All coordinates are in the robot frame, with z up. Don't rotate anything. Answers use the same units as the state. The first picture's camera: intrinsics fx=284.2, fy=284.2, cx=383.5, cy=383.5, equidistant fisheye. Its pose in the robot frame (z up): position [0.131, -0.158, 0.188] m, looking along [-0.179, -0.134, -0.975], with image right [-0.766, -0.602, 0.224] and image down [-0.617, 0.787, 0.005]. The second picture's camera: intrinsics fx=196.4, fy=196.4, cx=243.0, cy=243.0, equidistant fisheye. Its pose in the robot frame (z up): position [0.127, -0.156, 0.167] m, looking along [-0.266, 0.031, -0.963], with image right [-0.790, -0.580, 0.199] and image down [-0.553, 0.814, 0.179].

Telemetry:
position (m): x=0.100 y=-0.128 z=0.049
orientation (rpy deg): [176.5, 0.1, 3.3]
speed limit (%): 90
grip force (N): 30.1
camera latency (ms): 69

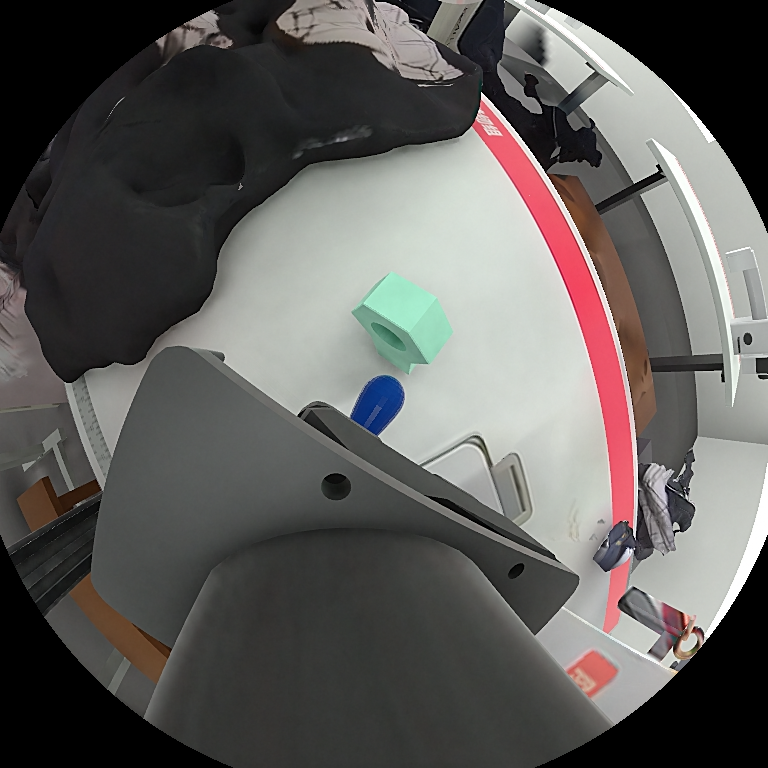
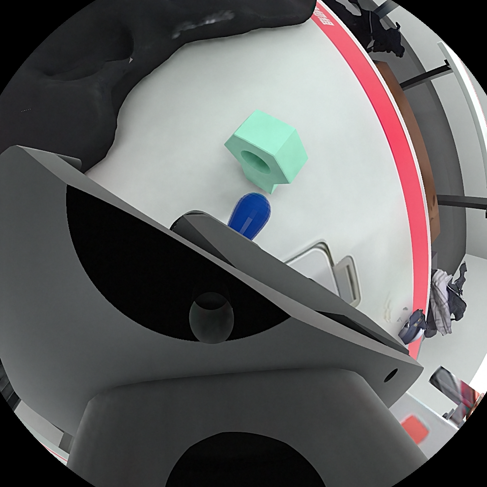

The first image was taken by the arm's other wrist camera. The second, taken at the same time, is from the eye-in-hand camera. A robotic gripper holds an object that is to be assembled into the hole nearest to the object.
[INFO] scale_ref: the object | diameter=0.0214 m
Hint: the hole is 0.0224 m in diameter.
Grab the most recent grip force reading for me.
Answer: 30.1 N
